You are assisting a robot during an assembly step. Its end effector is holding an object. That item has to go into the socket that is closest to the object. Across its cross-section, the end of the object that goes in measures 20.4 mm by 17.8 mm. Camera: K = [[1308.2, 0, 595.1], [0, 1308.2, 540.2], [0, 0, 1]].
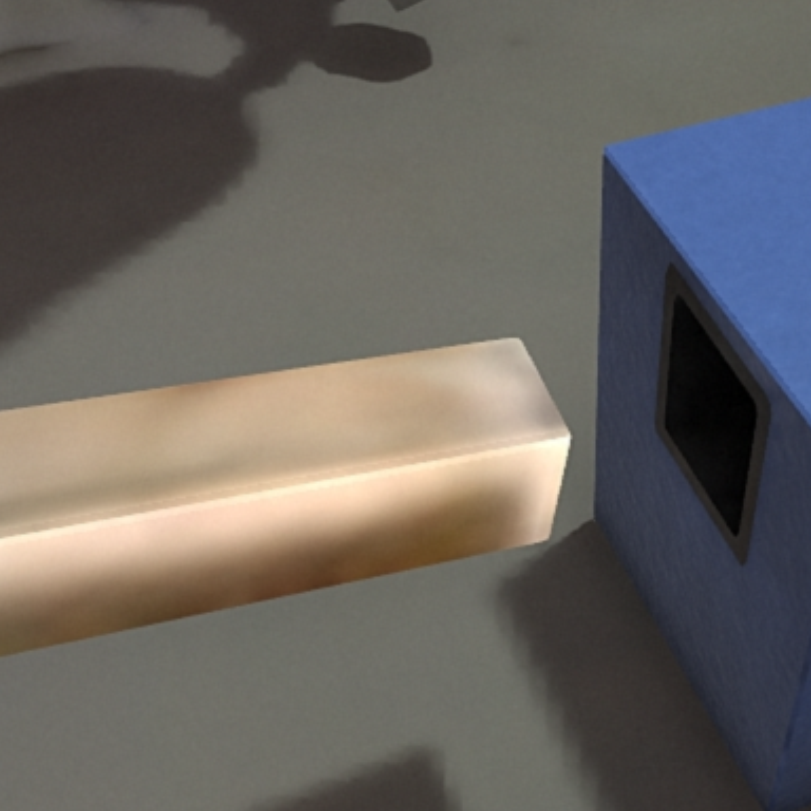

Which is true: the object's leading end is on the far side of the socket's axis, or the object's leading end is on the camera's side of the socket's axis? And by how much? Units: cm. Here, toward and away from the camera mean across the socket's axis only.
0.49 cm to the camera's side

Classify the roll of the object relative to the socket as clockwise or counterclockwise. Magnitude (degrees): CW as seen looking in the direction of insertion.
3° clockwise

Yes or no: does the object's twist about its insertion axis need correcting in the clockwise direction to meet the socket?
No

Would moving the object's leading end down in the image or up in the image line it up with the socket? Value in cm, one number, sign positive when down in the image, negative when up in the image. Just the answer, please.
0.36

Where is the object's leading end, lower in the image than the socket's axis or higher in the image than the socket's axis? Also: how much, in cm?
0.36 cm higher

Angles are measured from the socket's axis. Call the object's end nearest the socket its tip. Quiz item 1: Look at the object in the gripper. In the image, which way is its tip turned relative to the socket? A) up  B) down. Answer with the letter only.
B

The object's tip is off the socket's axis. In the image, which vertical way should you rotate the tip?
Up

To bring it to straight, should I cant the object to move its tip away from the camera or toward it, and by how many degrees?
Tip toward the camera, 6°

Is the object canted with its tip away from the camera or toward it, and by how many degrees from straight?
Tip away from the camera, 6°
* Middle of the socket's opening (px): (706, 417)
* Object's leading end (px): (537, 438)
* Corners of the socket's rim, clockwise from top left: (674, 288), (759, 403), (737, 541), (663, 428)
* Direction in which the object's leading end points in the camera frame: [0.90, -0.20, 0.38]
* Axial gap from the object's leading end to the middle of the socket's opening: 2.45 cm
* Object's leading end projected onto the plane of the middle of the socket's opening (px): (712, 386)
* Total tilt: 8°
